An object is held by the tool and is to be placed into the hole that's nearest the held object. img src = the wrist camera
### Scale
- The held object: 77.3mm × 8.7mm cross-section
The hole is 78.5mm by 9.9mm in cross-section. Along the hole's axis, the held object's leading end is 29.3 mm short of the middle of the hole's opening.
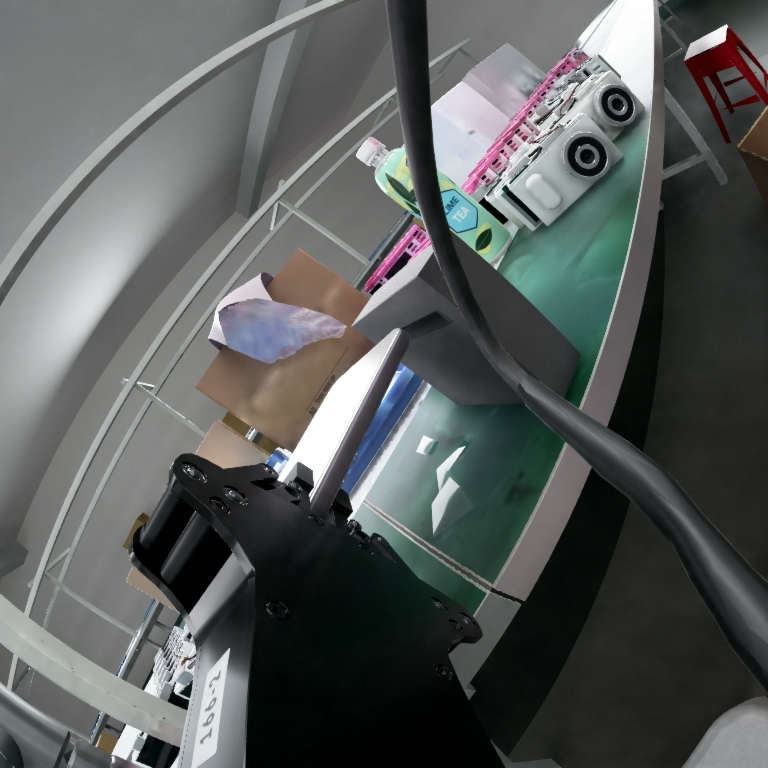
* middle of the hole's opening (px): (411, 331)
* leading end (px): (370, 360)
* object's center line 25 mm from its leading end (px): (352, 392)
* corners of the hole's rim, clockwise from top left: (383, 337), (436, 311), (450, 323), (394, 346)
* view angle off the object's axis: 49.9°
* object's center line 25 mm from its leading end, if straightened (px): (346, 397)
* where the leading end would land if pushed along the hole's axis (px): (396, 319)
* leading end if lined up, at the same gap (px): (386, 371)
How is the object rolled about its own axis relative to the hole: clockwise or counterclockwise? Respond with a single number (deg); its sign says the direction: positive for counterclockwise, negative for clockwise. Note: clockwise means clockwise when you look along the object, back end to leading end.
-0.3
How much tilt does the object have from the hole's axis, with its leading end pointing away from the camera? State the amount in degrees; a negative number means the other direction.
24.5
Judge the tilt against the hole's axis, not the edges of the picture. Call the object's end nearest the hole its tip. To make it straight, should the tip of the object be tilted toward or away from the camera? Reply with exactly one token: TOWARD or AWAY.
TOWARD
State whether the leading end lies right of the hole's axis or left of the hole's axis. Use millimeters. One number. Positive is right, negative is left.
-11.4
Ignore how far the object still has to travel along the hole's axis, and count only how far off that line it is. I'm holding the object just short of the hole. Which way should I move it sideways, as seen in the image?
Right.
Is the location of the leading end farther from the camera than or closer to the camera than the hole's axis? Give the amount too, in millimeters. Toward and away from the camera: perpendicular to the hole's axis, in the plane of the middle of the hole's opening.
2.8 mm closer
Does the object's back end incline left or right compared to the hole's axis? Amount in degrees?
3.6° right
